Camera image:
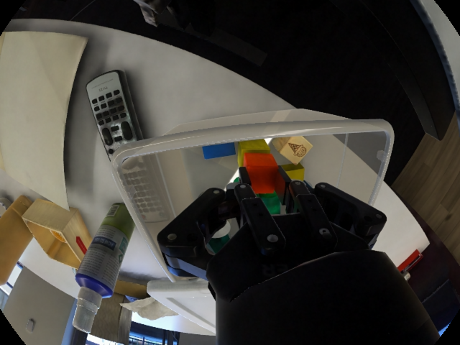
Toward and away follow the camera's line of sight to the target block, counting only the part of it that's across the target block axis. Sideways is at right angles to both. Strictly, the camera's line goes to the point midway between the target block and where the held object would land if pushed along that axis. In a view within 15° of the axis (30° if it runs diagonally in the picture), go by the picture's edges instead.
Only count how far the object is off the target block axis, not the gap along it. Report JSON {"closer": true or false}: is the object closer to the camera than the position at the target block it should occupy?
{"closer": false}
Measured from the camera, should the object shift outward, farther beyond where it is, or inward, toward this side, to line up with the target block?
Inward
